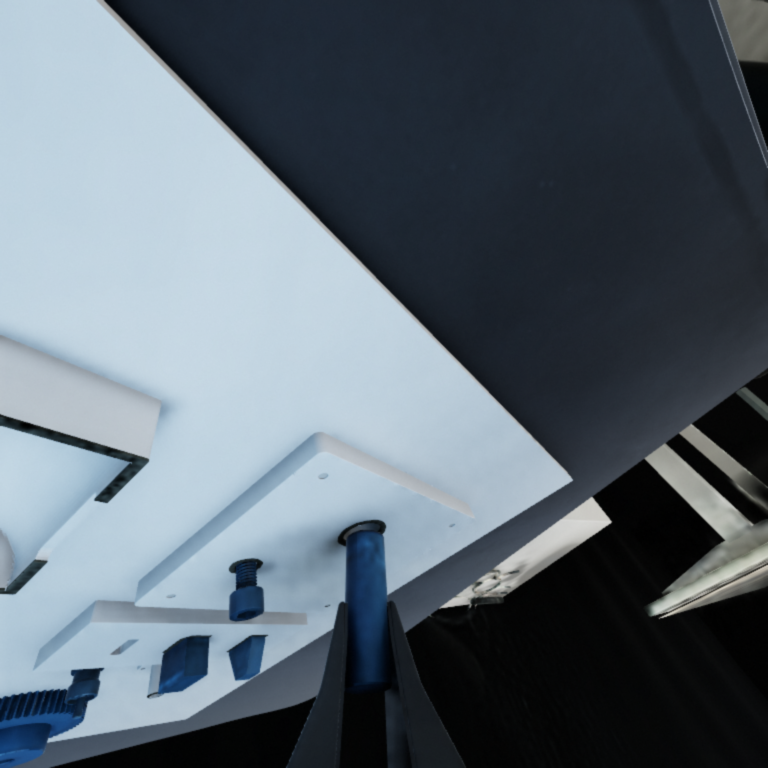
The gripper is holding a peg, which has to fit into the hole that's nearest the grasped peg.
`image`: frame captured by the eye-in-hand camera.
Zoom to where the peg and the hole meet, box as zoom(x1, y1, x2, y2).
zoom(220, 440, 490, 710)
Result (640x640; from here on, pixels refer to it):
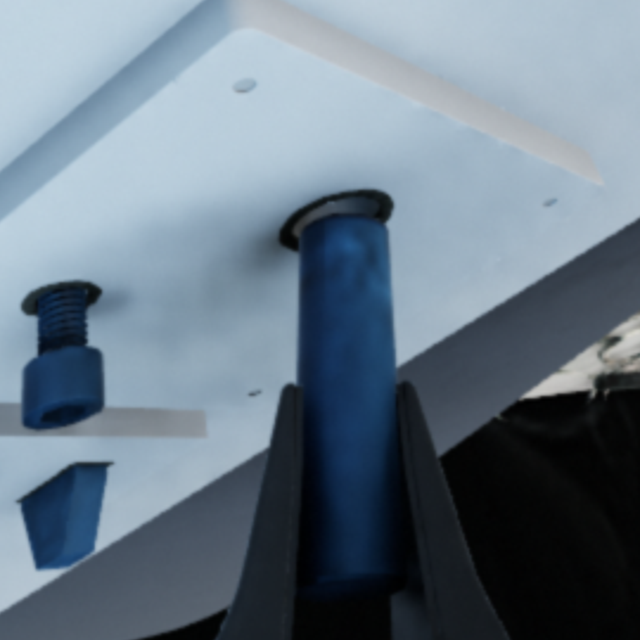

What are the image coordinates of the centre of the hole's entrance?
(337, 222)

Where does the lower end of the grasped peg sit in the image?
(344, 232)

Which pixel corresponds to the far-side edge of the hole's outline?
(342, 241)

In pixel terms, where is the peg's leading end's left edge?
(300, 237)

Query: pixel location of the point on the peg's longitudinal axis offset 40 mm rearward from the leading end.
(348, 504)

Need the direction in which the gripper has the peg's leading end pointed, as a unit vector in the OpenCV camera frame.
[-0.05, -0.66, 0.75]

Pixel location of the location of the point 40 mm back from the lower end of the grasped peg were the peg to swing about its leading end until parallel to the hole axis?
(412, 493)

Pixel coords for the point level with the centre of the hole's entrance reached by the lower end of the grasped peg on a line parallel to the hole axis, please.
(338, 208)

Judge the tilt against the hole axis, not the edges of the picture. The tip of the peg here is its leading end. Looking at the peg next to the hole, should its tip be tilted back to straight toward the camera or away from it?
Its tip should be tilted back toward the camera.

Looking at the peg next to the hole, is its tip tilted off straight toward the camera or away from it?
Its tip is tilted off away from the camera.

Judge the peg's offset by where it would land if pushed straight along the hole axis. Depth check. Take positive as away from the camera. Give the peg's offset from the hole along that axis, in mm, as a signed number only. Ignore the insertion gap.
-5

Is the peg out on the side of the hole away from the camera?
No

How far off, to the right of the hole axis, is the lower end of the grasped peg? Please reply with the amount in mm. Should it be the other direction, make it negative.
1
